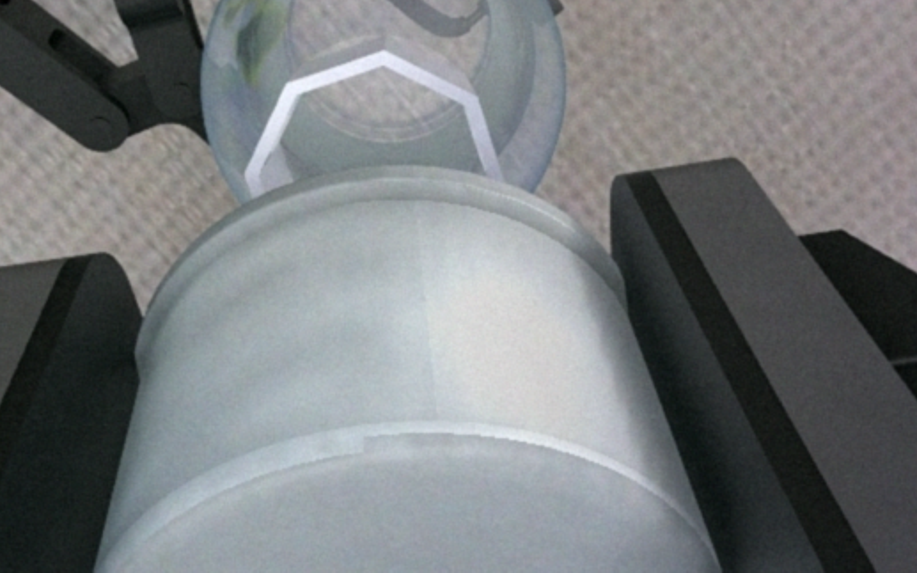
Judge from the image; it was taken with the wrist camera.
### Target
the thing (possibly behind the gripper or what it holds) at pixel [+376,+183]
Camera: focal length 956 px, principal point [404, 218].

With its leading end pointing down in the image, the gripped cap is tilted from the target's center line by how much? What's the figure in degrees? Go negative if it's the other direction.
-17

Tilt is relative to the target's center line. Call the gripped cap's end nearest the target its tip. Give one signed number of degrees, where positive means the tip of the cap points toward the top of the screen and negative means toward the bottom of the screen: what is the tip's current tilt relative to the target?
17

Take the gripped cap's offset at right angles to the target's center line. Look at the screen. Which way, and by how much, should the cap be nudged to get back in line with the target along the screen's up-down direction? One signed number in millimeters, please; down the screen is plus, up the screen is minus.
-5.3 mm

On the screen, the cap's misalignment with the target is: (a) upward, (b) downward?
(b) downward

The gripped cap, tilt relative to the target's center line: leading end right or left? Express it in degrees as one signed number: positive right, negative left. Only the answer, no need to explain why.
-2

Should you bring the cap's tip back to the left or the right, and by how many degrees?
The right, 2°
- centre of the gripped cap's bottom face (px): [392, 380]
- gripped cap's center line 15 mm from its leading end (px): [403, 566]
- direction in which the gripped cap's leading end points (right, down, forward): [-0.05, -0.54, 0.84]
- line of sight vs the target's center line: 13°
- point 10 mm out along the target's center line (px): [374, 207]
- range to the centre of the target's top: 9.9 cm

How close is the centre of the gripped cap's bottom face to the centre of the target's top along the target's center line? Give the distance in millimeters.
Can't tell exactly from nearly end-on: roughly 32 to 43 mm. A look from the side would help.
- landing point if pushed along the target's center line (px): [393, 232]
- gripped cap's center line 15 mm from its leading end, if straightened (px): [392, 501]
